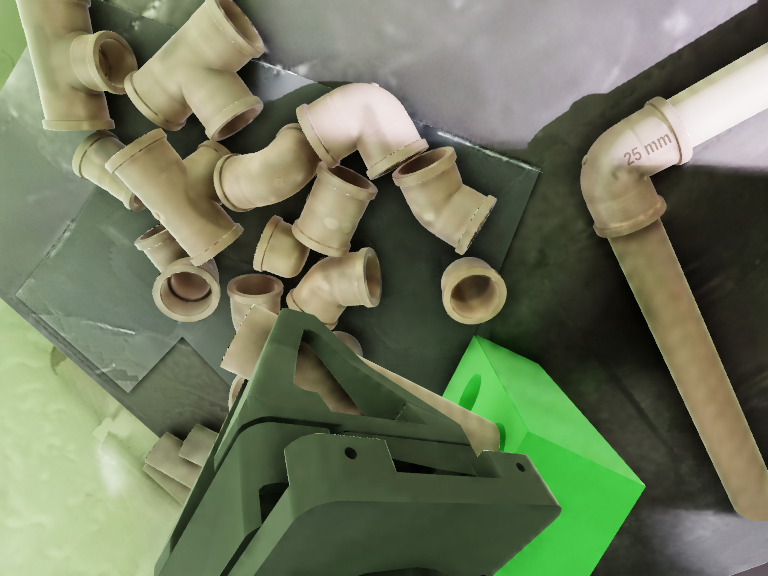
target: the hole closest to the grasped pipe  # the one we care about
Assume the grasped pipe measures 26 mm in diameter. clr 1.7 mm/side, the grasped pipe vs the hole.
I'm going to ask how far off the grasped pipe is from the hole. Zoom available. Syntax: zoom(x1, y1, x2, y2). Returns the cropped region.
zoom(270, 260, 570, 560)
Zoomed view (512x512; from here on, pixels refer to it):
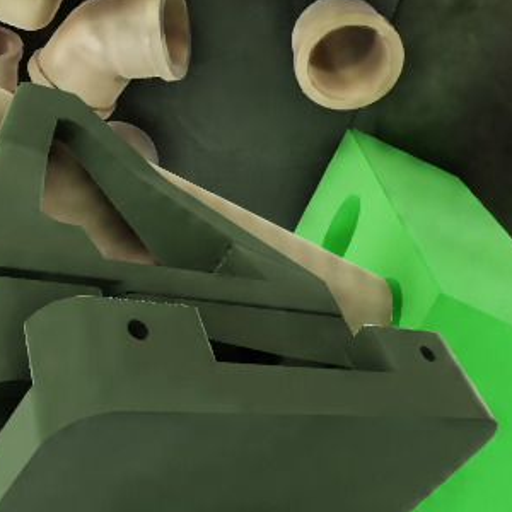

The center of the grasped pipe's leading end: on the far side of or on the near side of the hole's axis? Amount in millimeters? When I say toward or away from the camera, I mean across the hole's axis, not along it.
Far side, 2 mm

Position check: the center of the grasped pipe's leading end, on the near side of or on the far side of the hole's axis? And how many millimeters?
Far side, 2 mm

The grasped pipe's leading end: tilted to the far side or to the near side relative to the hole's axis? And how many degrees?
Far side, 9.4°

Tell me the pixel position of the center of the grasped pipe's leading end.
(360, 328)

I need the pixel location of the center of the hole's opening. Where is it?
(371, 335)

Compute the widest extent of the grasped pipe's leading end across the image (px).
111 px

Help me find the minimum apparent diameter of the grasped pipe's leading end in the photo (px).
54 px

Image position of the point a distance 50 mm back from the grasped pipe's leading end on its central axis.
(180, 241)

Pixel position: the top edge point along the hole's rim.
(392, 277)

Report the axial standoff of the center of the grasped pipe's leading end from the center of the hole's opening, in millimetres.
3 mm

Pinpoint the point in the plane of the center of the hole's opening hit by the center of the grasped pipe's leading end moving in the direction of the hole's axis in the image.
(369, 332)

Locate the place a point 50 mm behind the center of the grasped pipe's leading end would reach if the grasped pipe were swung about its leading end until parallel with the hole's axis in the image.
(174, 241)

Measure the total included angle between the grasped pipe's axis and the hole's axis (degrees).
9.4°
